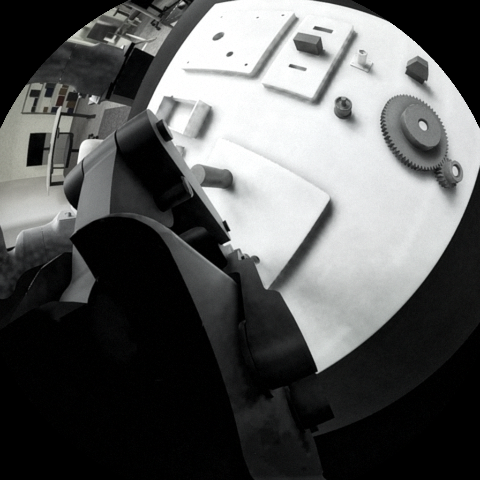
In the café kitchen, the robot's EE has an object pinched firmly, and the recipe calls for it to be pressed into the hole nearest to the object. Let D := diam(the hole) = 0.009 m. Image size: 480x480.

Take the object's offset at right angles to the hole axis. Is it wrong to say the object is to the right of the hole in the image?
Yes
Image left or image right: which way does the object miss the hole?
Image left
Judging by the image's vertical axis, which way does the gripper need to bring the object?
Down
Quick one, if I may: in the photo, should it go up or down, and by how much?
Down, 3.7 mm
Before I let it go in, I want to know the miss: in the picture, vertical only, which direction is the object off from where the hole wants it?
Up
